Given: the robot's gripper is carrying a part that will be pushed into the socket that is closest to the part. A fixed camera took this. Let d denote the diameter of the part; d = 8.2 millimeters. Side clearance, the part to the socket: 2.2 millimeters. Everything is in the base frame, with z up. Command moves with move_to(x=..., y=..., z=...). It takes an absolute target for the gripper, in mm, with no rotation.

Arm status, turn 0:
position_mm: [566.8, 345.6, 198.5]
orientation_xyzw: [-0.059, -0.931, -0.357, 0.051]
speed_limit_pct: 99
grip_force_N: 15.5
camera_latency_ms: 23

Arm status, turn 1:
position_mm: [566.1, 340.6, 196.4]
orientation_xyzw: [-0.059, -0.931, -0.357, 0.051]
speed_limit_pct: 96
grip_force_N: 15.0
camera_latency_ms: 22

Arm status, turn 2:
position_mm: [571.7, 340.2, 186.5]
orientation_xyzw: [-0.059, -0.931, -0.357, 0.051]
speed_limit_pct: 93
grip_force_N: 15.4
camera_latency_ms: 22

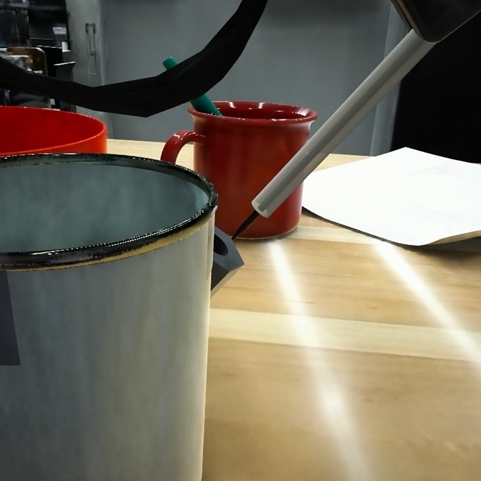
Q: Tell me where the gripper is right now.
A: [571.7, 340.2, 186.5]
